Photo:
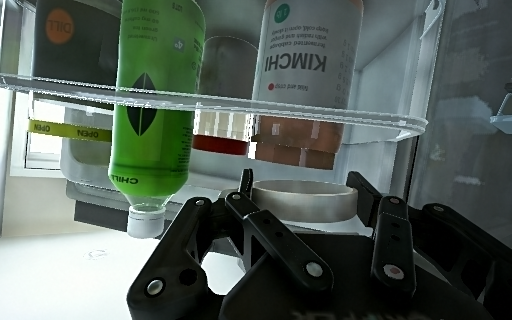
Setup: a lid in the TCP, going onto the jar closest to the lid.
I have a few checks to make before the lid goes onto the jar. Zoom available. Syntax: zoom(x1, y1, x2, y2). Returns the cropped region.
zoom(210, 90, 430, 310)
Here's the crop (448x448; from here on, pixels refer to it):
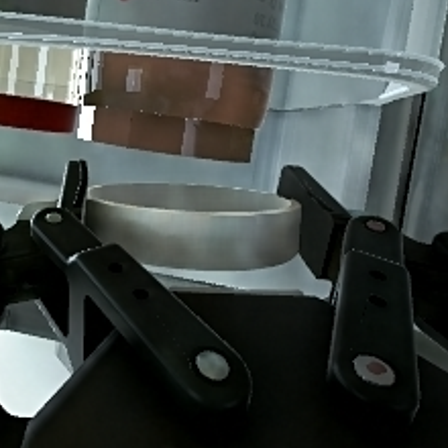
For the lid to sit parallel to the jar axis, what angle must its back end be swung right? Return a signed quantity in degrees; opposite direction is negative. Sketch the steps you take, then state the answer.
Leading end at (184, 194)
10 mm back along its center line: (183, 223)
If it were straight, that would be at (180, 222)
The difference has a component of 3.3 px right
At about 2.91 px/mm, that's 3.3 / 2.91 = 1.1 mm
Its back end leans asin(1.1 / 10) = 6° that way, so its leading end points left
Final answer: -6
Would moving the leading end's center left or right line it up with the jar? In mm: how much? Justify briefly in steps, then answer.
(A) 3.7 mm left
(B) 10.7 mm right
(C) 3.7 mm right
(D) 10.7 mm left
Leading end at (184, 194), jar at (161, 148)
Gap along the axis ≈ 13.9 mm
Pushed straight on, it lands at (190, 155)
Its miss has a component of 29.1 px right
Scale that way ≈ 2.72 px/mm
Offset = 29.1 / 2.72 = 10.7 mm
Final answer: D
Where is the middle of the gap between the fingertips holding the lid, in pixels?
(177, 178)
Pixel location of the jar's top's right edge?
(249, 161)
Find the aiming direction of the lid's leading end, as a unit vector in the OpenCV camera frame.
[0.03, -1.00, -0.02]
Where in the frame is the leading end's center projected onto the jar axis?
(156, 183)
